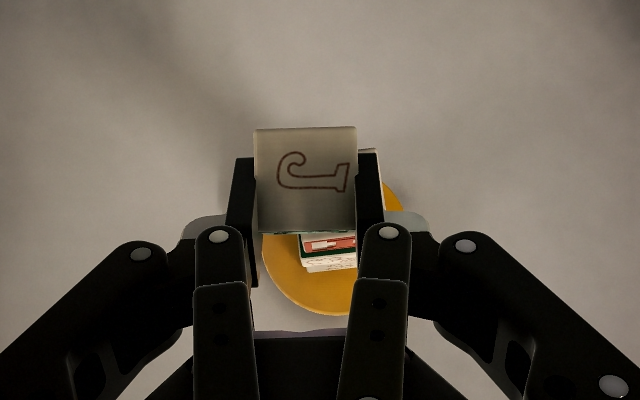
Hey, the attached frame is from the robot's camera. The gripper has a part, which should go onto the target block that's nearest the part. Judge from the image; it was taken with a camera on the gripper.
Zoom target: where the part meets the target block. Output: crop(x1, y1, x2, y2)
crop(170, 10, 460, 300)
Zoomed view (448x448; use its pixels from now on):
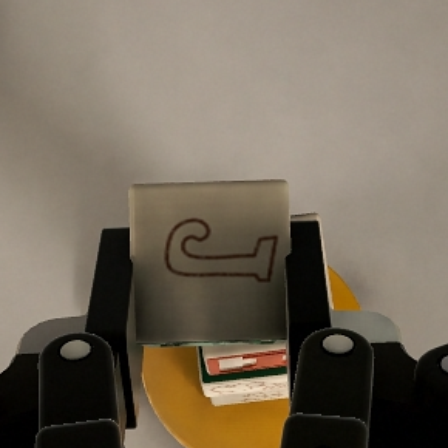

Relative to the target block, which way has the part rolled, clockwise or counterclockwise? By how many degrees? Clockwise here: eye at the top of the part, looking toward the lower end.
5.6° clockwise

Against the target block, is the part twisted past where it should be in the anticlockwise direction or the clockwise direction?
clockwise

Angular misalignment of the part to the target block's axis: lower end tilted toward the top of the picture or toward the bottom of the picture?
Up

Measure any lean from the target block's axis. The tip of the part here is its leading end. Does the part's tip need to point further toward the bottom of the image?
Yes

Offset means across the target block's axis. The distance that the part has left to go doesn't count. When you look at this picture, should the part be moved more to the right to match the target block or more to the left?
right

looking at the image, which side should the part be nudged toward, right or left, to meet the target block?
right

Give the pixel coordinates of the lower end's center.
(215, 275)

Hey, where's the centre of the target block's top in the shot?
(262, 284)

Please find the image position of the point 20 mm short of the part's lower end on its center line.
(212, 266)

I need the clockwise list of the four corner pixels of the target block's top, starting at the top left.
(186, 226), (320, 210), (339, 343), (203, 360)

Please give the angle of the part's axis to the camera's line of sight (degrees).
5.4

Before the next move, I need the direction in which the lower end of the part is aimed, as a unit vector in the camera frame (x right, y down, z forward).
[0.01, 0.07, 1.00]

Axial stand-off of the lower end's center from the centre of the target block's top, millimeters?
Can't tell exactly when looking along the axis: roughly 0 to 21 mm. A look from the side would help.

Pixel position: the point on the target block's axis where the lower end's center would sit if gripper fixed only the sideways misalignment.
(263, 276)
